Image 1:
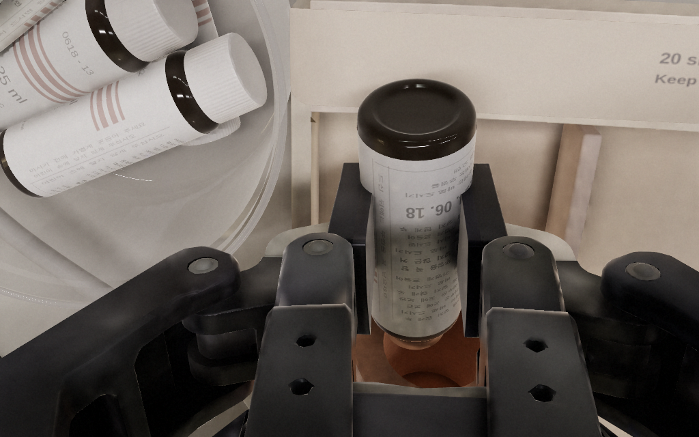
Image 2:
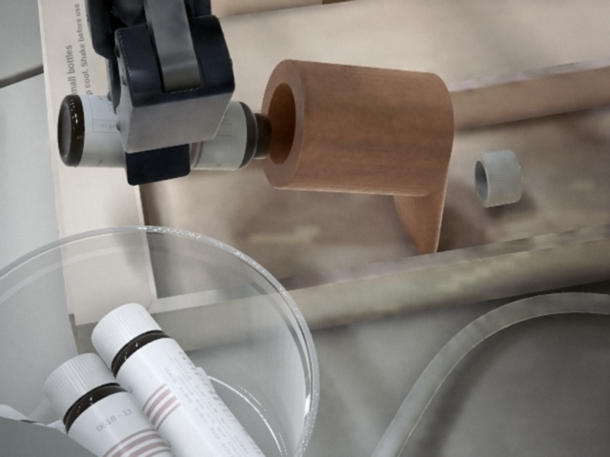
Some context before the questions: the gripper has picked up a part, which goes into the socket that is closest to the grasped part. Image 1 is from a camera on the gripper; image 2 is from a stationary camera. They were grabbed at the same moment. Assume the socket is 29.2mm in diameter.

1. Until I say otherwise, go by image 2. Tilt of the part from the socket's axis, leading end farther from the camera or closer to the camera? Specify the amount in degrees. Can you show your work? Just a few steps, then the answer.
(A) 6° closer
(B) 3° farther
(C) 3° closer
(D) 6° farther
Leading end at (263, 136)
50 mm back along its center line: (123, 132)
If it were straight, that would be at (122, 126)
The difference has a component of 1.6 px closer to the camera
At about 0.7 px/mm, that's 1.6 / 0.7 = 2.3 mm
Its tail end leans asin(2.3 / 50) = 3° that way, so its leading end points farther from the camera
So: B
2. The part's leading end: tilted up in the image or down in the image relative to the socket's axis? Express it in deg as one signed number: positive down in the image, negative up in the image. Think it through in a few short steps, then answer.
Leading end at (263, 136)
50 mm back along its center line: (123, 132)
If it were straight, that would be at (122, 126)
The difference has a component of 5.6 px down in the image
At about 3.01 px/mm, that's 5.6 / 3.01 = 1.9 mm
Its tail end leans asin(1.9 / 50) = 2° that way, so its leading end points up in the image
So: -2
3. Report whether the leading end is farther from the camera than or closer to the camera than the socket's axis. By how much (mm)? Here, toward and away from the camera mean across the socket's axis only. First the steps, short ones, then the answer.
Image 2: leading end at (263, 136), socket at (280, 124)
Image 1: leading end at (414, 324), socket at (436, 343)
Let g be the gap along the axis, d the offset away from image 2's camera, and s the offset downward in image 2
s ≈ 4.7 mm
In image 2 it looks 5.7 mm out along the axis: 0.94 g + 0.35 d = 5.7
In image 1 it looks -6.5 mm across the axis (right is positive): 0.61 d - 0.8 s = -6.5
Solving: g = 7.7 mm, d = -4.5 mm
So: Closer, 4.5 mm
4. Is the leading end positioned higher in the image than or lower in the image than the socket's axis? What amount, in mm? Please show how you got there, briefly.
Leading end at (263, 136), socket at (280, 124)
Gap along the axis ≈ 7.8 mm
Pushed straight in, it lands at (284, 137)
Its miss has a component of 13.3 px down in the image
Scale that way ≈ 2.85 px/mm
Offset = 13.3 / 2.85 = 4.7 mm
So: Lower, 4.7 mm
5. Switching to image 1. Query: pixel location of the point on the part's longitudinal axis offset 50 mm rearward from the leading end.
(416, 184)
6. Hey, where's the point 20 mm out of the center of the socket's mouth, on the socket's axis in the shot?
(443, 297)
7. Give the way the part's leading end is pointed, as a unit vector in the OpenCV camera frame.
[0.06, 0.72, 0.69]
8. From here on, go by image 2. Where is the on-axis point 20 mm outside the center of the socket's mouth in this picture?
(226, 120)
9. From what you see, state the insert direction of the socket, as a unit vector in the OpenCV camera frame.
[0.93, 0.04, 0.37]
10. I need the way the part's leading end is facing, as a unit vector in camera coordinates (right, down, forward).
[0.91, 0.00, 0.41]
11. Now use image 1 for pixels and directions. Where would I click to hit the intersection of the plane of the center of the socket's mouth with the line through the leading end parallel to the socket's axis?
(412, 342)
